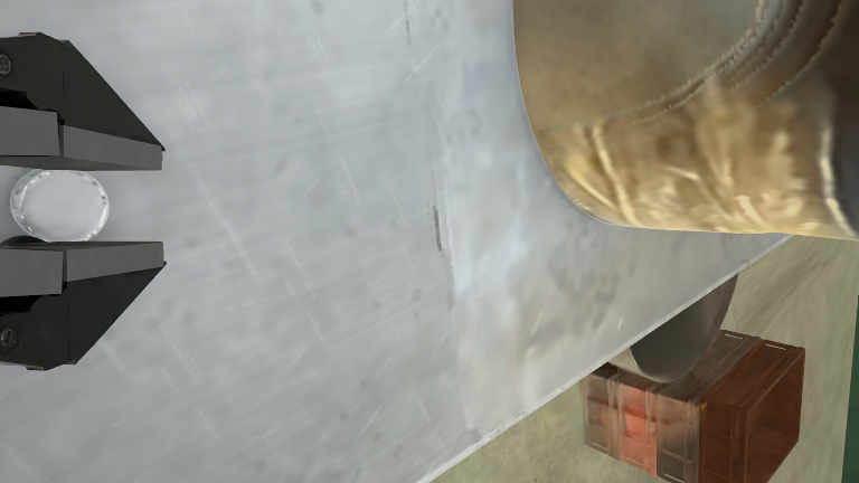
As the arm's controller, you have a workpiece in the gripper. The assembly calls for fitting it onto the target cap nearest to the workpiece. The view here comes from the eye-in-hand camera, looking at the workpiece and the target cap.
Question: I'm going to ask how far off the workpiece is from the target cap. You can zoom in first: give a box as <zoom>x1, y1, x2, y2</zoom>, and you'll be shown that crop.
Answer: <zoom>0, 160, 170, 330</zoom>
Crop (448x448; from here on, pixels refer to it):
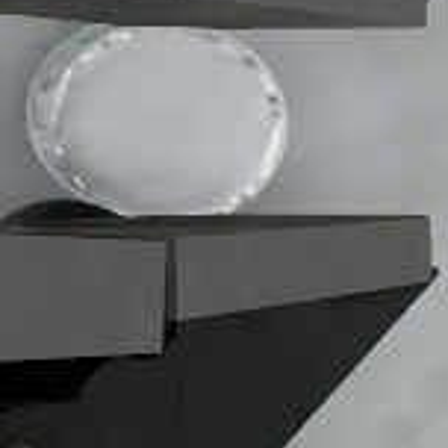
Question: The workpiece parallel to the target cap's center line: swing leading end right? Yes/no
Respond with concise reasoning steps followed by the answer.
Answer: Leading end at (174, 122)
10 mm back along its center line: (165, 126)
If it were straight, that would be at (204, 134)
The difference has a component of 36.5 px left
At about 12.38 px/mm, that's 36.5 / 12.38 = 2.9 mm
Its rear end leans asin(2.9 / 10) = 17° that way, so its leading end points right
Answer: no
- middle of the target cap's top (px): (148, 117)
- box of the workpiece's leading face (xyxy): [54, 20, 288, 223]
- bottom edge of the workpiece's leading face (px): (185, 223)
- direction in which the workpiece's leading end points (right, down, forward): [-0.43, -0.08, 0.90]
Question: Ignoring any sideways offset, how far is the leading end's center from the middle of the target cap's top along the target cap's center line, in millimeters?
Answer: Can't tell exactly when looking along the axis: probably 0 to 19 mm. A side view would settle it.
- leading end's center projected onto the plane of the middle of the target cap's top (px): (158, 116)
